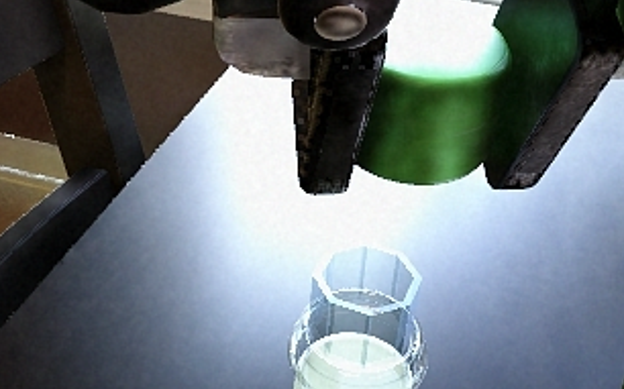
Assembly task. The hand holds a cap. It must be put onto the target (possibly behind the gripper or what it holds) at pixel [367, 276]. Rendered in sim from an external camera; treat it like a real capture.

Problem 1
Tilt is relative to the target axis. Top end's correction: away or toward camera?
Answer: away
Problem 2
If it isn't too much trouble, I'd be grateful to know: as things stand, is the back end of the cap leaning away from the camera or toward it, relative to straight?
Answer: Toward
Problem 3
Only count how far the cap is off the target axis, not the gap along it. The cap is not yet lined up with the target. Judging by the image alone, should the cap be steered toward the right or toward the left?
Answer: Toward the left
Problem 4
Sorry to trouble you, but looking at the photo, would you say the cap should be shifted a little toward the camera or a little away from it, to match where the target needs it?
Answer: away
